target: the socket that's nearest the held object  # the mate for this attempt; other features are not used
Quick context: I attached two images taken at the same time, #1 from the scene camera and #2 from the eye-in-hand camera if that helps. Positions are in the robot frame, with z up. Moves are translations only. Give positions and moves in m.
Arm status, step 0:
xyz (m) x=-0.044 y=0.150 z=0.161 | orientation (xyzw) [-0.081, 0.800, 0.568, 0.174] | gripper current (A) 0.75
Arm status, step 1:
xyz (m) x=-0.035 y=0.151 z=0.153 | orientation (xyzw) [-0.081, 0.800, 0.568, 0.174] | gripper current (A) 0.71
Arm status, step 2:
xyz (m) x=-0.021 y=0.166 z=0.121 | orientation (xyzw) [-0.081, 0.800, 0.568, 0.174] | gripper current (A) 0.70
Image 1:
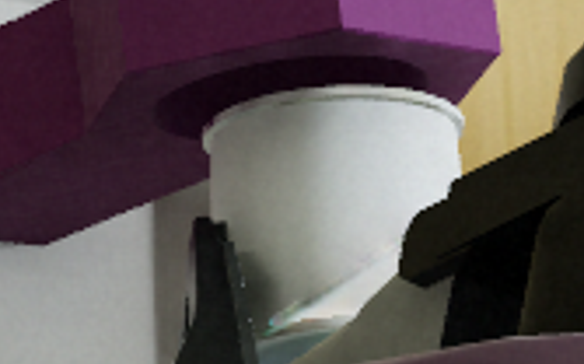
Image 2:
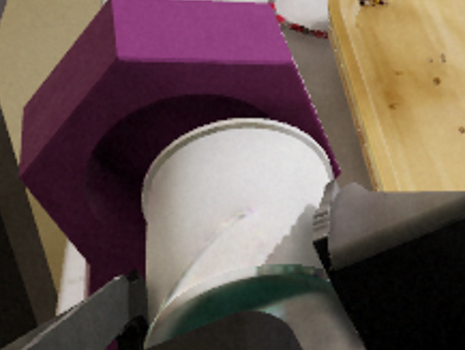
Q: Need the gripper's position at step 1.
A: x=-0.035 y=0.151 z=0.153
